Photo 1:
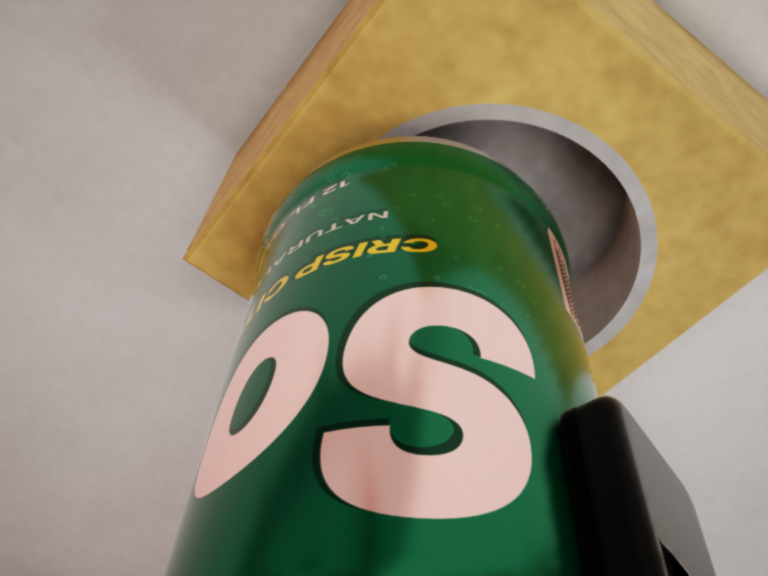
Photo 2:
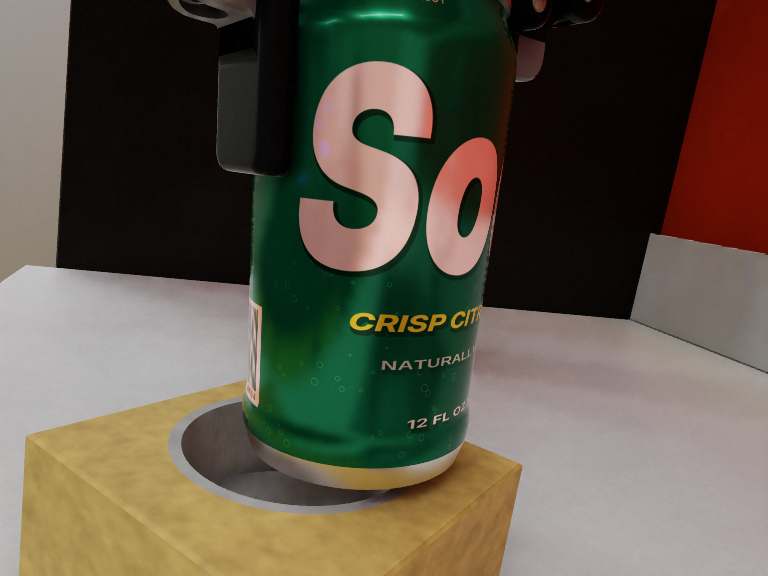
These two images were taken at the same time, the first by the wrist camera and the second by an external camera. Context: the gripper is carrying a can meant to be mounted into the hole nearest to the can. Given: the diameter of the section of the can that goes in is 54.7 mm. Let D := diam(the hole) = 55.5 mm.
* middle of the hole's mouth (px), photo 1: (486, 257)
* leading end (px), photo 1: (412, 261)
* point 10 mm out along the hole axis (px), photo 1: (485, 288)
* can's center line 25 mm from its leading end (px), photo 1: (410, 348)
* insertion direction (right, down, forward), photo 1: [0.11, -0.58, 0.81]
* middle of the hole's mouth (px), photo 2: (298, 442)
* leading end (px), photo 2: (354, 436)
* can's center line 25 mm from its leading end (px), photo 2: (362, 339)
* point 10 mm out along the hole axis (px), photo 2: (304, 405)
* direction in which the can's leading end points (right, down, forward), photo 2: [-0.09, 0.98, 0.19]
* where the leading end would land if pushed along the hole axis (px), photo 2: (352, 451)
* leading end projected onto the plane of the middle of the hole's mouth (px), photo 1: (414, 249)
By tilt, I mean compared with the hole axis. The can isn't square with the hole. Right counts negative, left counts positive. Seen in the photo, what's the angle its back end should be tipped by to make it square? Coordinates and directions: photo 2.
-4°
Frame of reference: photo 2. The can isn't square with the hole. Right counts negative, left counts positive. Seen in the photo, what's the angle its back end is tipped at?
4°
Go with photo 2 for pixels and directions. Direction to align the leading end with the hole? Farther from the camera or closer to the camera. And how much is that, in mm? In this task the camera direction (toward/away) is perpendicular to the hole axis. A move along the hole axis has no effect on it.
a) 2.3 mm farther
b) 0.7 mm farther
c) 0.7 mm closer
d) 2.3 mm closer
b
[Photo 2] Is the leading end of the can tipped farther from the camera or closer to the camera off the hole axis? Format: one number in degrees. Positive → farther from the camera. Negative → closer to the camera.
0
